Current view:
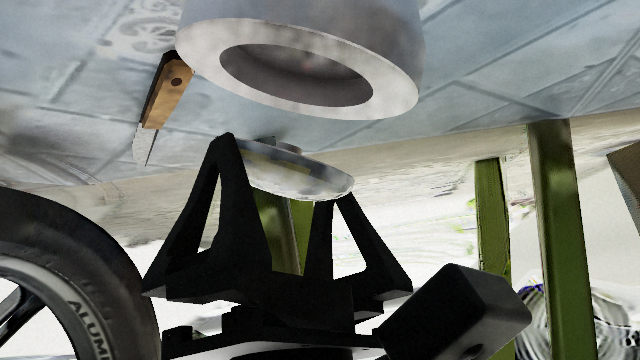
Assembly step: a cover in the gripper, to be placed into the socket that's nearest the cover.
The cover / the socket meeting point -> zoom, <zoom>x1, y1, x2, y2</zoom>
<zoom>160, 0, 440, 280</zoom>
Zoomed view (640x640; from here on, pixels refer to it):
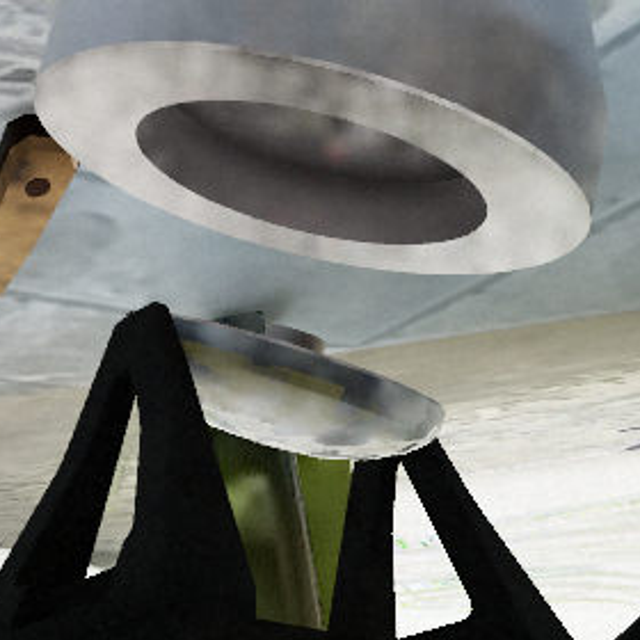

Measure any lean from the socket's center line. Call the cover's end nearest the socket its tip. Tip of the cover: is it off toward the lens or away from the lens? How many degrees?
Toward the lens, 5°

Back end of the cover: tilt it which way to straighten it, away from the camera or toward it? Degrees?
Toward the camera, 5°

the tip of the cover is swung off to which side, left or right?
right

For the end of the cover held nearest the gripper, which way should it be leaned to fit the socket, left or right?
right

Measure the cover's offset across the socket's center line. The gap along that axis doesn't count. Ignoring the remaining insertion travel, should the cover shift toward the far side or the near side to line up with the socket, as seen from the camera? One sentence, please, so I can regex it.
It should shift toward the near side.

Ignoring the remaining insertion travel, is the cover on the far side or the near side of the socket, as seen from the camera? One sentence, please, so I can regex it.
It is on the far side.
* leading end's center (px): (297, 333)
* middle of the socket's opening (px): (311, 180)
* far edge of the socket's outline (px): (301, 231)
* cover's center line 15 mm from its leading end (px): (277, 395)
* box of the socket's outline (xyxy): [135, 100, 487, 244]
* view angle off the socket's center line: 71°
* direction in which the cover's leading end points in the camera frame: [0.29, -0.95, 0.08]
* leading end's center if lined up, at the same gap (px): (281, 310)
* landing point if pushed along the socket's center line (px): (324, 211)
